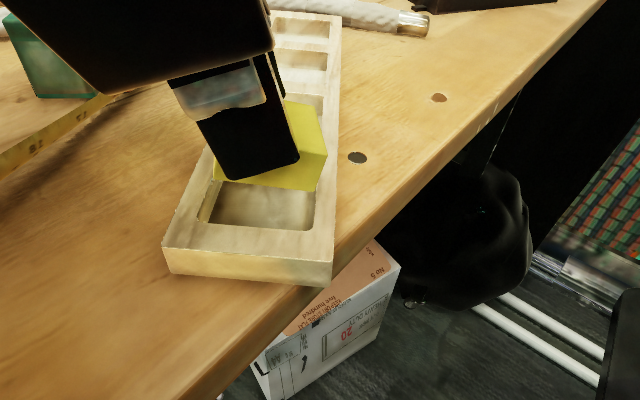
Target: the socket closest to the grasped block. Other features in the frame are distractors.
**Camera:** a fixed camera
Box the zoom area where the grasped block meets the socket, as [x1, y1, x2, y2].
[130, 80, 360, 310]
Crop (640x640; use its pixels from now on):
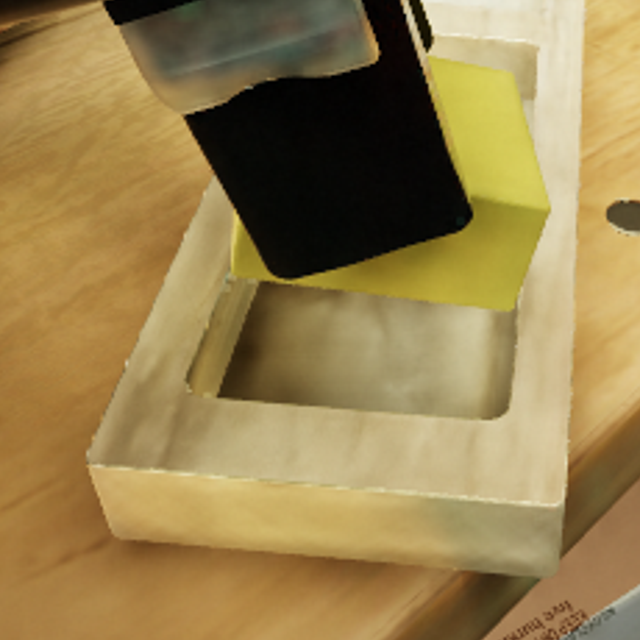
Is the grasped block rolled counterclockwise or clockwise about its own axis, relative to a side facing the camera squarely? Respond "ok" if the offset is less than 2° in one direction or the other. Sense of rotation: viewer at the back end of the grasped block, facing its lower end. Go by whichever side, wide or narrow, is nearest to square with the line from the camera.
counterclockwise
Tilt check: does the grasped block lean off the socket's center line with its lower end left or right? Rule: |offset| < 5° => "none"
left
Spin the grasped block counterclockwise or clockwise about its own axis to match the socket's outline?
clockwise
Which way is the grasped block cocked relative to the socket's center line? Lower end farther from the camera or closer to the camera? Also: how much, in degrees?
0°
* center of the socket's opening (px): (371, 297)
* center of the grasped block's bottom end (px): (370, 219)
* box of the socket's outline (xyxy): [179, 193, 528, 425]
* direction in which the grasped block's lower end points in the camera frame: [-0.31, 0.71, 0.63]
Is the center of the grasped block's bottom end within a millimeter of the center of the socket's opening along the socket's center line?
no
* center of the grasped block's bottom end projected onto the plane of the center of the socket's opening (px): (373, 300)
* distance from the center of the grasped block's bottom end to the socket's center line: 0.6 mm
